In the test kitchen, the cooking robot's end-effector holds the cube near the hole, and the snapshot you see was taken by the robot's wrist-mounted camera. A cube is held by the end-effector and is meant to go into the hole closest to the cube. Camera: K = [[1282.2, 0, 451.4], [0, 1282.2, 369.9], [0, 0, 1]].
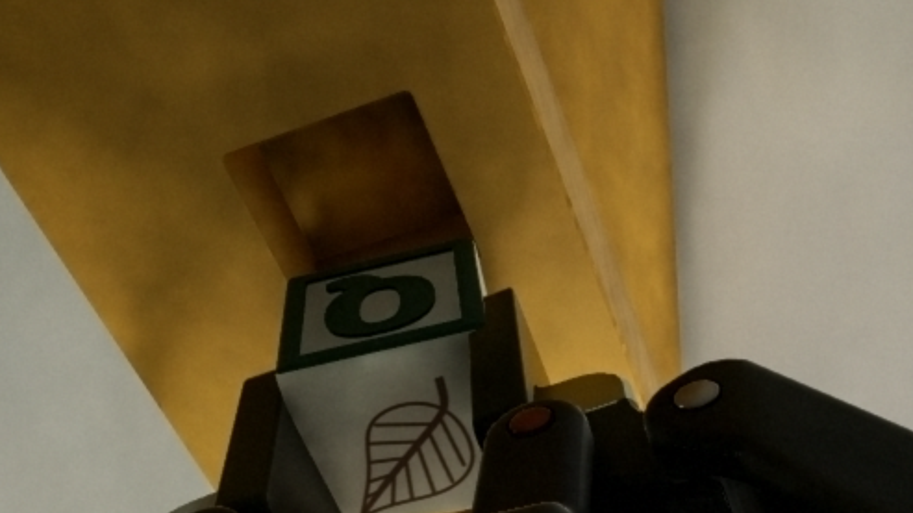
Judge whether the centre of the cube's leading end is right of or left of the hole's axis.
Right
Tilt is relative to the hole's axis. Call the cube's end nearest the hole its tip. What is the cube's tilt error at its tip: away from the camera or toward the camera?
The tip is off by 8° away from the camera.
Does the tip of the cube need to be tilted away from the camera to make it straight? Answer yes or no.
no
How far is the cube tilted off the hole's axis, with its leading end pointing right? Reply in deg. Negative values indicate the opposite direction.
-3
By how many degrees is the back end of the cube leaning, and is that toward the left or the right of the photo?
3°, toward the right.
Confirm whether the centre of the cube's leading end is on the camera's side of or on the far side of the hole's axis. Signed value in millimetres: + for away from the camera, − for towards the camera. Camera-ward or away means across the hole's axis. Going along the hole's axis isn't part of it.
13
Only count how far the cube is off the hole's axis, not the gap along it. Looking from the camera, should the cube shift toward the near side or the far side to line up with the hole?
Near side
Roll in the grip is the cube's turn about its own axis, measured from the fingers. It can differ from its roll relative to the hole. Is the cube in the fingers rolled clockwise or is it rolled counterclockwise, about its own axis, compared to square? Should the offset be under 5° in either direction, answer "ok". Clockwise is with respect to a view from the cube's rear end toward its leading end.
Clockwise
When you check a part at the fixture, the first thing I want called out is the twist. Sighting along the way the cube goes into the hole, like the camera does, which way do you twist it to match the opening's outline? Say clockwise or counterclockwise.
counterclockwise
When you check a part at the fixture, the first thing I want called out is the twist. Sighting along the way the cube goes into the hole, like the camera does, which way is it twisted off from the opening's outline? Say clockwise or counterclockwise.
clockwise
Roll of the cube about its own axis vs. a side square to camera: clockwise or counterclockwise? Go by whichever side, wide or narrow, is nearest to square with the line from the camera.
Counterclockwise
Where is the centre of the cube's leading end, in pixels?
(401, 336)
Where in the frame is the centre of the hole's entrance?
(354, 209)
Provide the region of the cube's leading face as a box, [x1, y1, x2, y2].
[284, 232, 511, 432]
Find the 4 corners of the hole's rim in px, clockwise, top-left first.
(218, 156), (409, 88), (484, 259), (305, 315)
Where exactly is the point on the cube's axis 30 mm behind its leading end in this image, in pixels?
(405, 438)
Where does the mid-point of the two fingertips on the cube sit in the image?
(403, 386)
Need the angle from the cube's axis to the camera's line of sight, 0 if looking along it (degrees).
29°
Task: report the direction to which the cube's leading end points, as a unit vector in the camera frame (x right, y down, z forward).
[-0.05, -0.50, 0.86]
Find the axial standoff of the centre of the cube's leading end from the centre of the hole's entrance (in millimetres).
16 mm
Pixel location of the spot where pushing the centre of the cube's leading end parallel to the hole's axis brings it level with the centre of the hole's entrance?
(406, 284)
